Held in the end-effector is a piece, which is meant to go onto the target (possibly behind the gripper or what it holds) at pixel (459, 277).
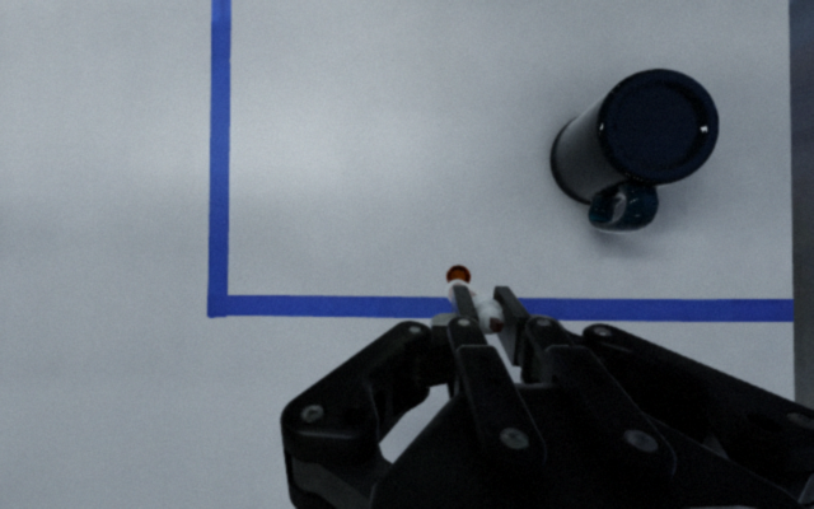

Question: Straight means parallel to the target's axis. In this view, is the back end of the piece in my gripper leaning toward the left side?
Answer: No
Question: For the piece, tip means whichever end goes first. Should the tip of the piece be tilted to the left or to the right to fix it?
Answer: The tip should be tilted to the right.
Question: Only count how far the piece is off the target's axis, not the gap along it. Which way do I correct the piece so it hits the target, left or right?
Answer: right
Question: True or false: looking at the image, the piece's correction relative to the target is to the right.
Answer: True
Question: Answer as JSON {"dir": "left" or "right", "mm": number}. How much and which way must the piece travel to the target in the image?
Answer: {"dir": "right", "mm": 1.8}
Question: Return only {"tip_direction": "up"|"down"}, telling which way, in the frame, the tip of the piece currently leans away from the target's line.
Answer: {"tip_direction": "up"}
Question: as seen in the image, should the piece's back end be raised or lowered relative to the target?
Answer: it should be raised.
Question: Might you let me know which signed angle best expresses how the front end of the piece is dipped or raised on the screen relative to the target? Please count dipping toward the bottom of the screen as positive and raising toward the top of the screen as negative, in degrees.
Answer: -2°
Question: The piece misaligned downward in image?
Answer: Yes
